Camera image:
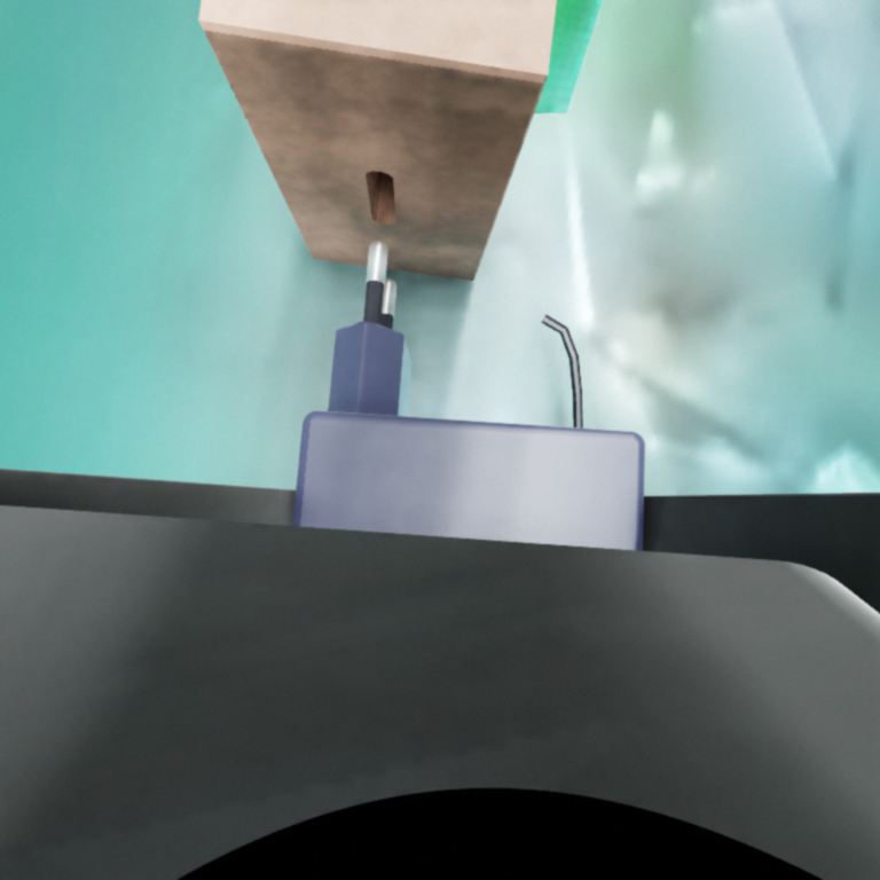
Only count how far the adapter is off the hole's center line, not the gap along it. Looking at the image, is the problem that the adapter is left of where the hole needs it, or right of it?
It's right of it.
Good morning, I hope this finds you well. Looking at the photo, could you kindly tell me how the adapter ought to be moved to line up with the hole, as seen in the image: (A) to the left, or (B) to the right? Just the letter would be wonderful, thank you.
A
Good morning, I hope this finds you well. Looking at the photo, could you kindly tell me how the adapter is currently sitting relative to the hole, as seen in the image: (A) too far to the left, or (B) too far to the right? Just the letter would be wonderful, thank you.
B
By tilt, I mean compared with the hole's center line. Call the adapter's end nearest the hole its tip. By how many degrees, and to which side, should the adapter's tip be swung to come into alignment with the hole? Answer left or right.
2 degrees, right
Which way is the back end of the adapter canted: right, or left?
It's canted right.
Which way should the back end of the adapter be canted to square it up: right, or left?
It should be canted left.
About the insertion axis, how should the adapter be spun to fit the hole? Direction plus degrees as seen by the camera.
CW 5°
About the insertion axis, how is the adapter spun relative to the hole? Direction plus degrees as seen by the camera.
CCW 5°
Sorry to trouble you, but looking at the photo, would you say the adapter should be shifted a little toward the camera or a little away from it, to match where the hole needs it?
toward
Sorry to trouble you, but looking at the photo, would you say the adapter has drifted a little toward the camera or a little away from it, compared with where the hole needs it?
away
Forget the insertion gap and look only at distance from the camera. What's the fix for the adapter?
Move it toward the camera.
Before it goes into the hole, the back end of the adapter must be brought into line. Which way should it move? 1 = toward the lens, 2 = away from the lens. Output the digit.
2
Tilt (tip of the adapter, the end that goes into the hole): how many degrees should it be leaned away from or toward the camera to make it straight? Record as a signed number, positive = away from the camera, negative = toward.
-5°
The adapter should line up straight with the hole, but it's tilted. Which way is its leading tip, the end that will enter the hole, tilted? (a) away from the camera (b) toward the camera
a
